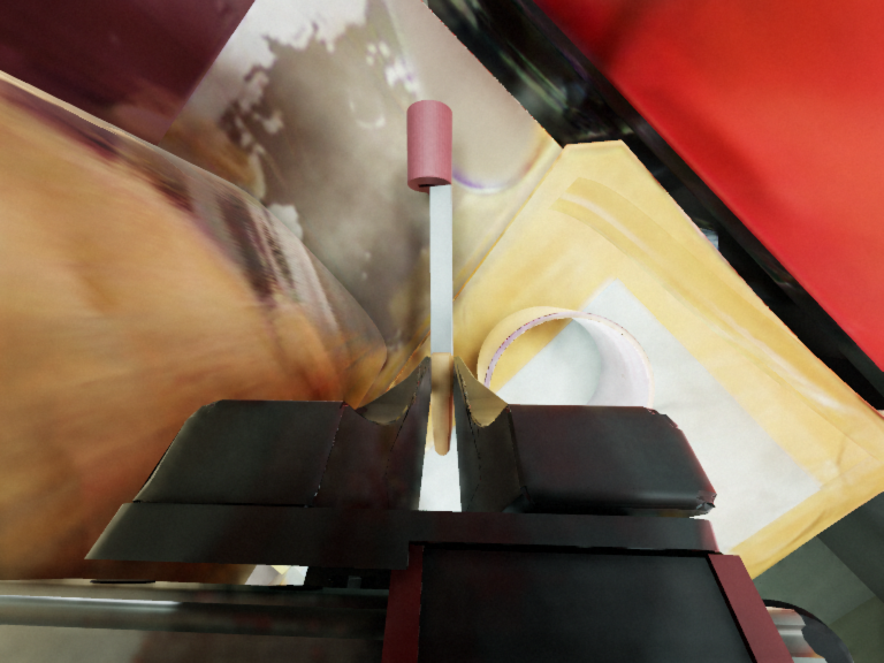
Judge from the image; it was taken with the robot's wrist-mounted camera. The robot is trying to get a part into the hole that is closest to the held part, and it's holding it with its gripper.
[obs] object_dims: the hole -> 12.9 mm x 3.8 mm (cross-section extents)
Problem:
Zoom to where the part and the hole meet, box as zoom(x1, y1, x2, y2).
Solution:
zoom(380, 150, 500, 270)
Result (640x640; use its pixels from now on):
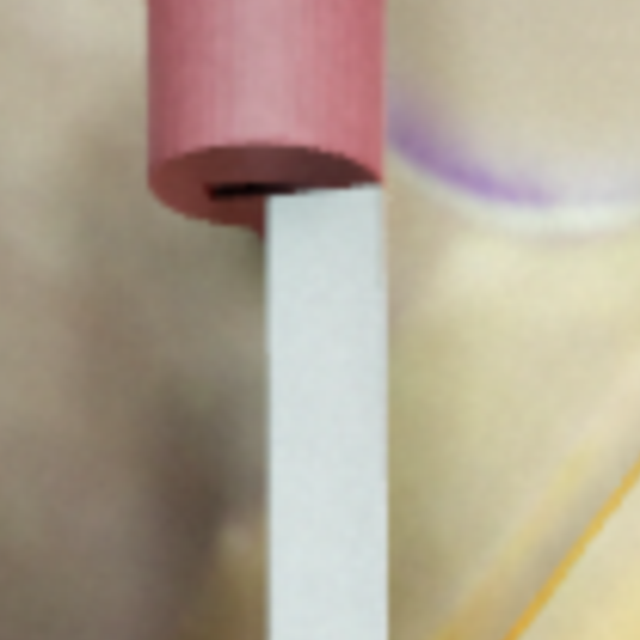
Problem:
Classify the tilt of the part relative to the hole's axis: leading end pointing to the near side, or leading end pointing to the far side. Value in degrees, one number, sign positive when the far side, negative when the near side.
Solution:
10
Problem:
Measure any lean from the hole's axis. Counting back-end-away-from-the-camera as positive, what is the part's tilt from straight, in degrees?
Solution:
-10 degrees
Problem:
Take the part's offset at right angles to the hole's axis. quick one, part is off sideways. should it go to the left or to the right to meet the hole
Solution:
to the left
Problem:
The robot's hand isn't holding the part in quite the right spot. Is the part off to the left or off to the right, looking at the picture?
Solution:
It's off to the right.
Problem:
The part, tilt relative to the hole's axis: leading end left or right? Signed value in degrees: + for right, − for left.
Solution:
0
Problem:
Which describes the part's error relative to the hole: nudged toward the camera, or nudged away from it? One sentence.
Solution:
It's nudged toward the camera.
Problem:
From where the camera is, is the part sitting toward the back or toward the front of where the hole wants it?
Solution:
front
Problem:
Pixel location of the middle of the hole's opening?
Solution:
(265, 189)
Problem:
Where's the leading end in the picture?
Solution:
(326, 195)
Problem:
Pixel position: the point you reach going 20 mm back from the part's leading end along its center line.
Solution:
(326, 390)
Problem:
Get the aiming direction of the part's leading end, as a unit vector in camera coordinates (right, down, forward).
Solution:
[0.00, -1.00, 0.03]
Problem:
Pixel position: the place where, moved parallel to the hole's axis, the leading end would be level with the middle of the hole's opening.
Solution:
(326, 172)
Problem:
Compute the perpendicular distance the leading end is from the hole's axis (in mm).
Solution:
8.0
